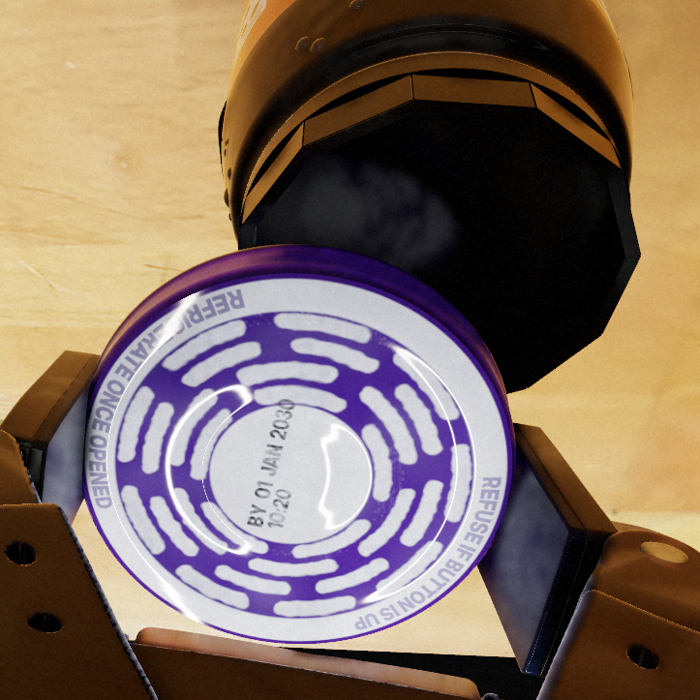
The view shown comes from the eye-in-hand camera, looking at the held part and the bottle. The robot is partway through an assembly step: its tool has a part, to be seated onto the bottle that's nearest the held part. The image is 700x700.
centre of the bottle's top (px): [428, 281]
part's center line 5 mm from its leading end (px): [290, 466]
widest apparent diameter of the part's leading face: 426 px
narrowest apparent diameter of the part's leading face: 370 px
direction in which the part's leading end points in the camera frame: [0.11, -0.46, 0.88]
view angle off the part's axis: 29.4°
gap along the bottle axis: 1.88 cm
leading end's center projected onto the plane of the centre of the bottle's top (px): [296, 366]

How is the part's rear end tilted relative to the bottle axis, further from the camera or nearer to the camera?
nearer

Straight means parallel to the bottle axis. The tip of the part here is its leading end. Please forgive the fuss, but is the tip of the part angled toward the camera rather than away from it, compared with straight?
No

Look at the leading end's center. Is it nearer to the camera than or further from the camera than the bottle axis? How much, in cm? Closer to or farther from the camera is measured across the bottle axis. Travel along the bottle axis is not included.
further, 1.76 cm

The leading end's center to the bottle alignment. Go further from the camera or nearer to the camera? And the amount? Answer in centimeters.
nearer, 1.76 cm

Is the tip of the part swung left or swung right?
It's swung left.

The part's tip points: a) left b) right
a
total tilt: 21.1°
